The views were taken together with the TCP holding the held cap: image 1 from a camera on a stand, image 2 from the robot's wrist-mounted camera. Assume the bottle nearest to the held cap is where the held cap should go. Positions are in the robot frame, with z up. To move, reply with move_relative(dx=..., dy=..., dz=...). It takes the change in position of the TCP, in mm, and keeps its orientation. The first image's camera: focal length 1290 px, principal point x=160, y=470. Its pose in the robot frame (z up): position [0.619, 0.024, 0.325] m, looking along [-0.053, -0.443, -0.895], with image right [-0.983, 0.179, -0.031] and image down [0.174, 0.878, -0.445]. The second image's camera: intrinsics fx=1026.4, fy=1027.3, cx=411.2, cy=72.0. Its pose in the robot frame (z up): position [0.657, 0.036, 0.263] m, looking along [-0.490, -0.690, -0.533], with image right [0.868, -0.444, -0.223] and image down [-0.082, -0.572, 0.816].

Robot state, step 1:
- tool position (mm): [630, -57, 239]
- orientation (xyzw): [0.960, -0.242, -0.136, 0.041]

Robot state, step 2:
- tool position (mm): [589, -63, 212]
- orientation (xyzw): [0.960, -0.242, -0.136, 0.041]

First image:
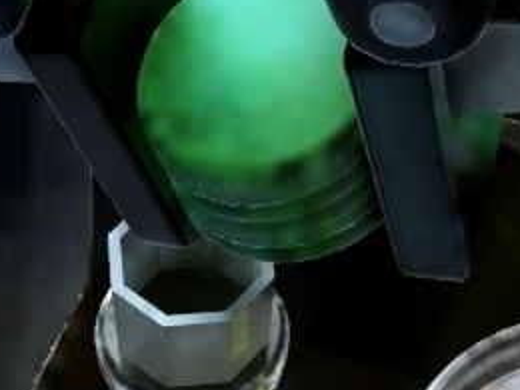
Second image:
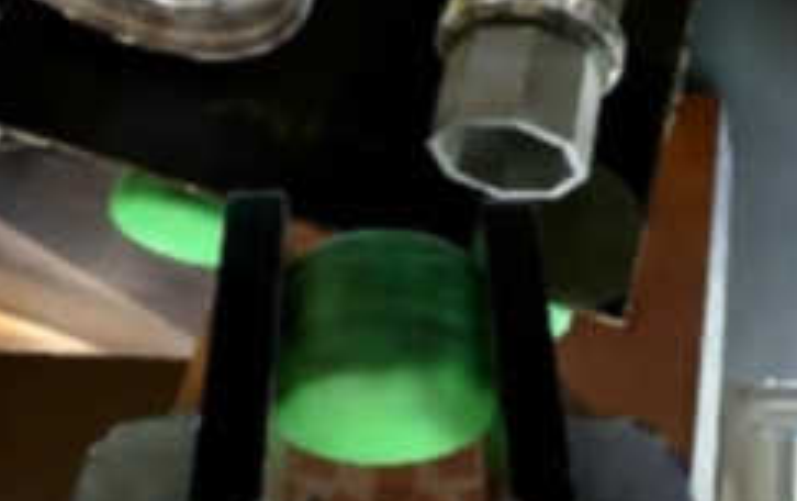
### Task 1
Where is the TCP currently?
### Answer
[589, -63, 212]
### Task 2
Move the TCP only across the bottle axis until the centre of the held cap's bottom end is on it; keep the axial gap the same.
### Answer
move_relative(dx=11, dy=-4, dz=0)
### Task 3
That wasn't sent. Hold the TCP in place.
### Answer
move_relative(dx=0, dy=0, dz=0)
